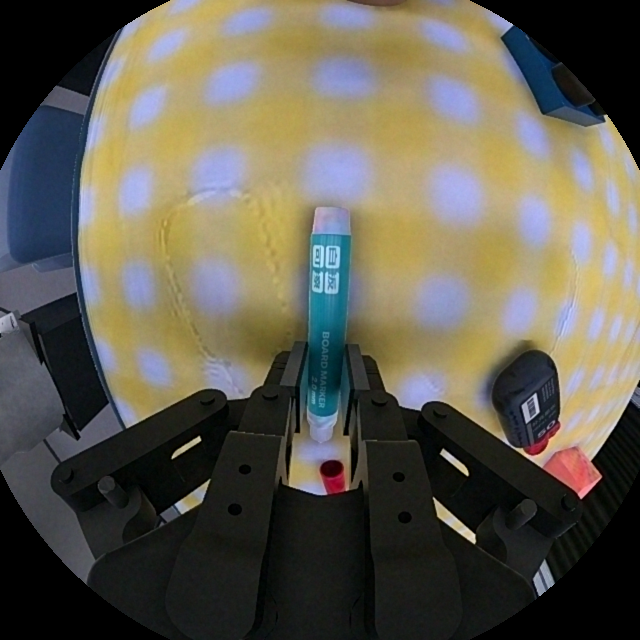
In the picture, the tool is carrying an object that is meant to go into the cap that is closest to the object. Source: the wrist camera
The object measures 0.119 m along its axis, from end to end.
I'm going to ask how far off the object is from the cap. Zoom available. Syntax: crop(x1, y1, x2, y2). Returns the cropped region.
crop(230, 360, 390, 520)
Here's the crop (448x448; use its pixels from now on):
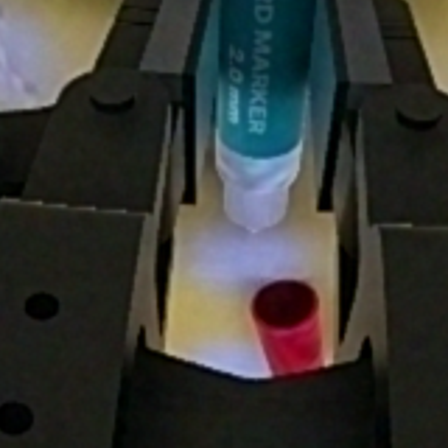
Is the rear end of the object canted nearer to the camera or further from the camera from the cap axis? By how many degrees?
Nearer, 2°
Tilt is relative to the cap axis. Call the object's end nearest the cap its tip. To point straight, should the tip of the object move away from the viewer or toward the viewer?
toward
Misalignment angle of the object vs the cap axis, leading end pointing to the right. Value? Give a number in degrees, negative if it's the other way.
-10
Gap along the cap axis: 3.2 cm
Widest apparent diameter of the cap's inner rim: 58 px
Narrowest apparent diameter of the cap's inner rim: 44 px
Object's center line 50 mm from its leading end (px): (265, 26)
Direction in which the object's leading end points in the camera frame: [-0.04, 0.94, 0.34]
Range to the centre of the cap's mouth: 17.1 cm
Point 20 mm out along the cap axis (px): (273, 253)
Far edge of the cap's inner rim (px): (279, 282)
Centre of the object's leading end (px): (253, 229)
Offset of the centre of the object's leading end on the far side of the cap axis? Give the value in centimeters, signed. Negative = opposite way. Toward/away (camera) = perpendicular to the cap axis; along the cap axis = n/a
-0.2
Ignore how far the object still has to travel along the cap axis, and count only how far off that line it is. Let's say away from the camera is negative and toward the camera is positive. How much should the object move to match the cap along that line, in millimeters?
-2 mm
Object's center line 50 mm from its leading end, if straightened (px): (208, 27)
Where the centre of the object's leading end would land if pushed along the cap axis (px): (273, 313)
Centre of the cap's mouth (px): (284, 303)
